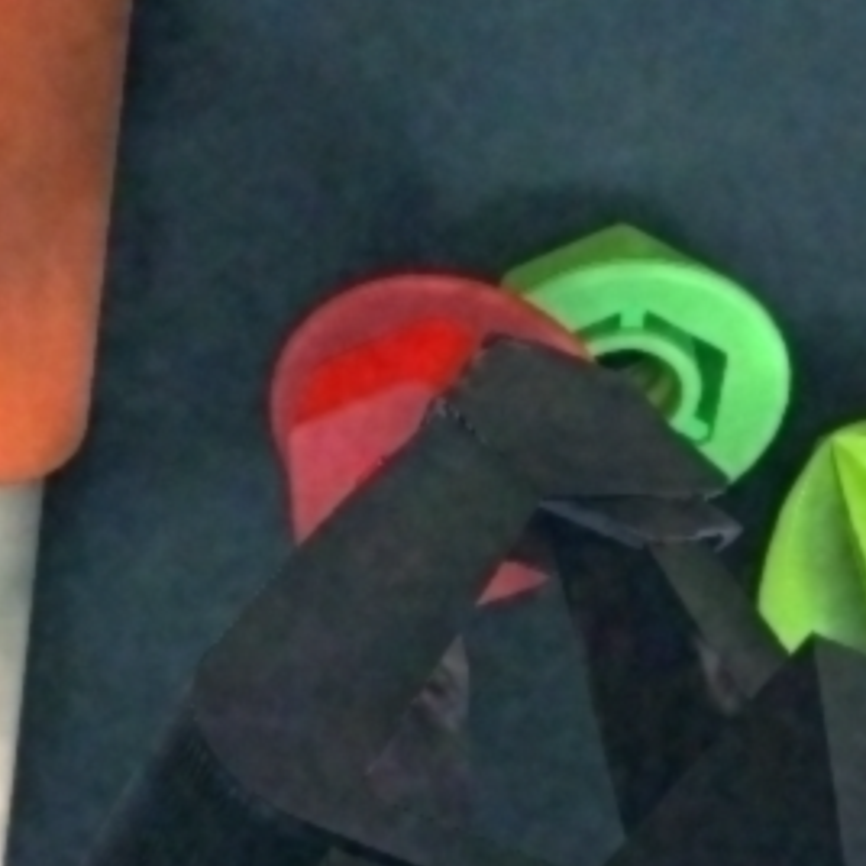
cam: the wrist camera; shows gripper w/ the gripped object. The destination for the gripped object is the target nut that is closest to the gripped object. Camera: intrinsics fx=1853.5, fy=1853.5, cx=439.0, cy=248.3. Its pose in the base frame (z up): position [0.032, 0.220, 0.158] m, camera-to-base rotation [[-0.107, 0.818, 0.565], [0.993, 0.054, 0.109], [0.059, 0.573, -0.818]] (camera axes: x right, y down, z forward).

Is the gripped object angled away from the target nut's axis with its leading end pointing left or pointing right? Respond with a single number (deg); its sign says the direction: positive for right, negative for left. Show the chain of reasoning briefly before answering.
Leading end at (447, 424)
10 mm back along its center line: (425, 486)
If it were straight, that would be at (454, 494)
The difference has a component of 27.2 px left
At about 10.87 px/mm, that's 27.2 / 10.87 = 2.5 mm
Its back end leans asin(2.5 / 10) = 14° that way, so its leading end points right
Answer: 14
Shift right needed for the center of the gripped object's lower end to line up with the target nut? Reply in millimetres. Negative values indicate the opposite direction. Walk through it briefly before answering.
Leading end at (447, 424), target nut at (623, 404)
Gap along the axis ≈ 7.9 mm
Pushed straight on, it lands at (442, 372)
Its miss has a component of 173.6 px left
Scale that way ≈ 9.92 px/mm
Offset = 173.6 / 9.92 = 17.5 mm
Answer: 17.5
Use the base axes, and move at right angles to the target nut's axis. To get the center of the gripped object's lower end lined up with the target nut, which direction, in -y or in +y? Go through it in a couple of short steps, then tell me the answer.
Move right ≈ 17.5 mm, along [-0.26, 0.97, 0.00]
Move away from the camera ≈ 7.8 mm, along [0.97, 0.26, 0.00]
y: 17.5 × 0.97 + 7.8 × 0.26 = 19.0 mm
Answer: +y
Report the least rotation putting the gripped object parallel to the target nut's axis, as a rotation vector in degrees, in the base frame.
[-16, 3, 0]
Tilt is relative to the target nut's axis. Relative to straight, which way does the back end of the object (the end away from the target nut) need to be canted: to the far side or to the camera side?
Far side
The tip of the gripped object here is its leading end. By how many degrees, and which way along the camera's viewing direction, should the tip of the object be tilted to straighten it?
7° toward the camera
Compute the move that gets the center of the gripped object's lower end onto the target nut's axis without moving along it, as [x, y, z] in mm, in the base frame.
[3.1, 18.9, 0.0]
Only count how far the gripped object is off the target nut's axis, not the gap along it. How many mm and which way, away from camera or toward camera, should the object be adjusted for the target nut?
7.8 mm away from the camera.
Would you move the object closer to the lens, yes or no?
No
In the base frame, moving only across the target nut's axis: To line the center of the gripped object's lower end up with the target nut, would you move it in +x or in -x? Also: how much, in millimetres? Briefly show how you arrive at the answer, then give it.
Move right ≈ 17.5 mm, along [-0.26, 0.97, 0.00]
Move away from the camera ≈ 7.8 mm, along [0.97, 0.26, 0.00]
x: 17.5 × -0.26 + 7.8 × 0.97 = 3.0 mm
Answer: 3.0 mm +x
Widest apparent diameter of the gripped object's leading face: 359 px
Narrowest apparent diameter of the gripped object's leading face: 285 px
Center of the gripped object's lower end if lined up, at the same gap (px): (634, 456)
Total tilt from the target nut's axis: 16°
